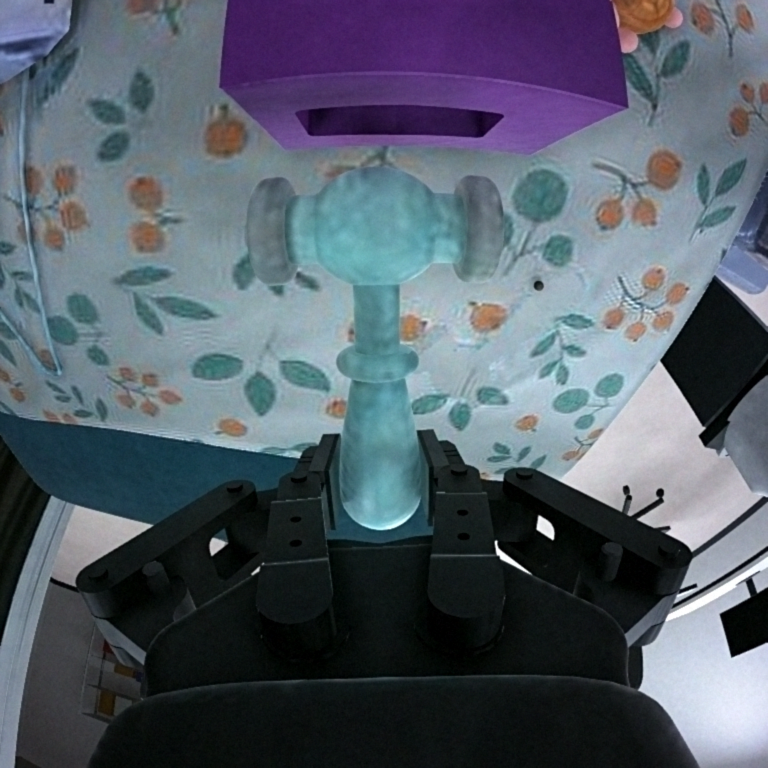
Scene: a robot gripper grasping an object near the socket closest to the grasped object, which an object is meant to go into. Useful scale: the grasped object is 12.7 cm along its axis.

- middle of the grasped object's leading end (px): [374, 167]
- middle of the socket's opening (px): [398, 121]
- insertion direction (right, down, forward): [-0.01, -0.94, -0.34]
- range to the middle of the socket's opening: 15.8 cm
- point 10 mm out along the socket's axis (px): [399, 145]
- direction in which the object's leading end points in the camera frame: [-0.01, -0.94, -0.34]
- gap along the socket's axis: 24.6 mm
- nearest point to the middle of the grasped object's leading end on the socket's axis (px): [399, 182]
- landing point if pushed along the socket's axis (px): [373, 95]
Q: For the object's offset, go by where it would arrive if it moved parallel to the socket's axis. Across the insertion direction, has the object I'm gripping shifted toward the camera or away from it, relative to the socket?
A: It has shifted toward the camera.
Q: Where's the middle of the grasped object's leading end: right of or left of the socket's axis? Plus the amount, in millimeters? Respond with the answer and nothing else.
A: left, 8.3 mm
